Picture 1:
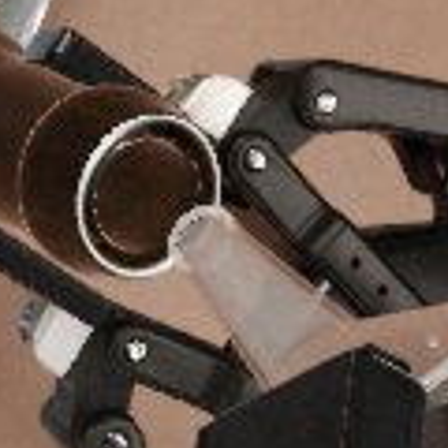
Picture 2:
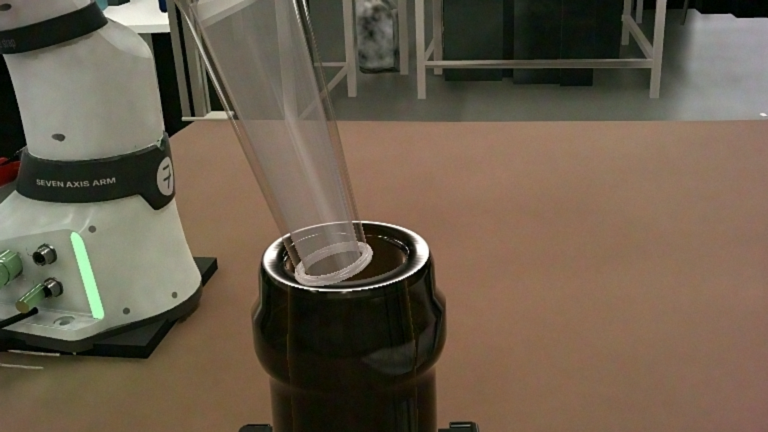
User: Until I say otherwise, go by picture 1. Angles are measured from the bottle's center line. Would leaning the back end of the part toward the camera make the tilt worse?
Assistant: Yes

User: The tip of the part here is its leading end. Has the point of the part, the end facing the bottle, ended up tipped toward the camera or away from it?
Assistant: Away from it

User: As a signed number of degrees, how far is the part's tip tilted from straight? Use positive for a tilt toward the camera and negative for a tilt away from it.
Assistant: -3°

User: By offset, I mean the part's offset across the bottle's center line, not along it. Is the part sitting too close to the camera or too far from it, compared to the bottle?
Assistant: Too far

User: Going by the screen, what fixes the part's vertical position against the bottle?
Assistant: Bring it higher

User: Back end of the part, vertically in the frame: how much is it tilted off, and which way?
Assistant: 14°, down

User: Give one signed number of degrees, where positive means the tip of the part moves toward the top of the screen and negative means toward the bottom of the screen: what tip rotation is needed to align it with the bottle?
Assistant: -14
